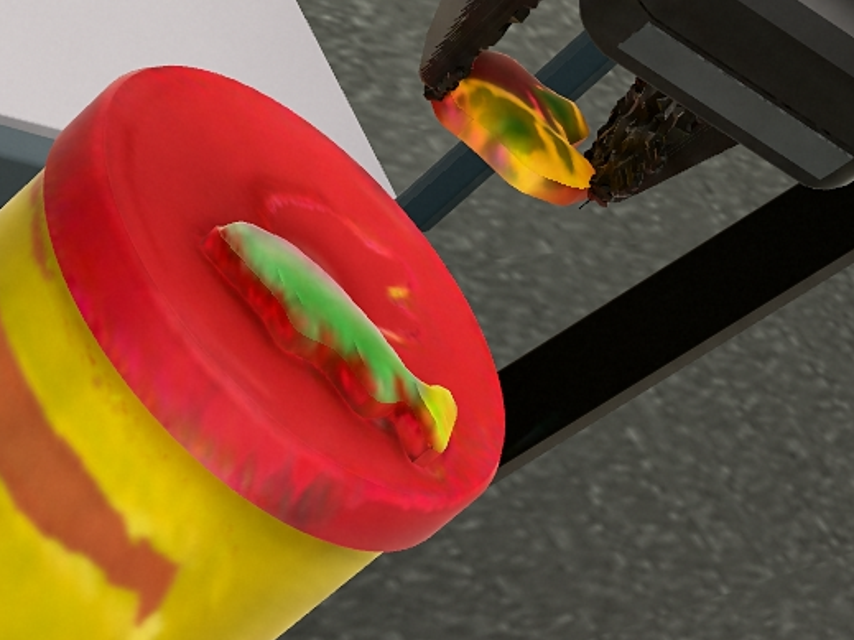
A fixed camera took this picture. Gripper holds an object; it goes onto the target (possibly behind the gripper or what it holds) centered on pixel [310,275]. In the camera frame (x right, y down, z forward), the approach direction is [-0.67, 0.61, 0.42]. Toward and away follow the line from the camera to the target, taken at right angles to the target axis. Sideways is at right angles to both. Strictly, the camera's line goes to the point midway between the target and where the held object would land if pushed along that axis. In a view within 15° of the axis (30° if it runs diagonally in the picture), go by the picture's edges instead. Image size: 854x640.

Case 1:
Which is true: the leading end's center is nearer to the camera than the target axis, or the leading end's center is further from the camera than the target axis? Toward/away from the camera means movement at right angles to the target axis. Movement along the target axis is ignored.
Nearer

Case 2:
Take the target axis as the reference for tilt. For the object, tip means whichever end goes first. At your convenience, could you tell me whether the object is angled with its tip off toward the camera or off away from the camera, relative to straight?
Away

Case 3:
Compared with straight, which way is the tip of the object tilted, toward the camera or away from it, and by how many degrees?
Away from the camera, 3°

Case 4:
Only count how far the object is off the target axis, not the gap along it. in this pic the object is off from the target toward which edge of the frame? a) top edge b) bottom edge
b

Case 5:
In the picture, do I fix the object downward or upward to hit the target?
Fix it upward in the picture.

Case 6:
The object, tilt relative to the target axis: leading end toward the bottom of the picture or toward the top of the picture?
Down

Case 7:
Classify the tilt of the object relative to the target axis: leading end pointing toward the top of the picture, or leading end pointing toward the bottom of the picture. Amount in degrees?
Down, 3 deg

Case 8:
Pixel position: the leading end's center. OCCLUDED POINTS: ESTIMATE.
(506, 134)

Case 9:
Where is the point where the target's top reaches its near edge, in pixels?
(211, 362)

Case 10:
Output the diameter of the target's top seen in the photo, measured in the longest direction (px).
544 px

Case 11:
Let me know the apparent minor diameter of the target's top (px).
245 px

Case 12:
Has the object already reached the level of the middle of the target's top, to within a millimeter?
No

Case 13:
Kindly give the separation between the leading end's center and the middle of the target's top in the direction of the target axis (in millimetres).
43.9 mm

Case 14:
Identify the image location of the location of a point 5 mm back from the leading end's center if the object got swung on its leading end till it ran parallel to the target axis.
(529, 113)

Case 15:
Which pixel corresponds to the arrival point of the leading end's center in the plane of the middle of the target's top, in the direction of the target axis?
(312, 306)
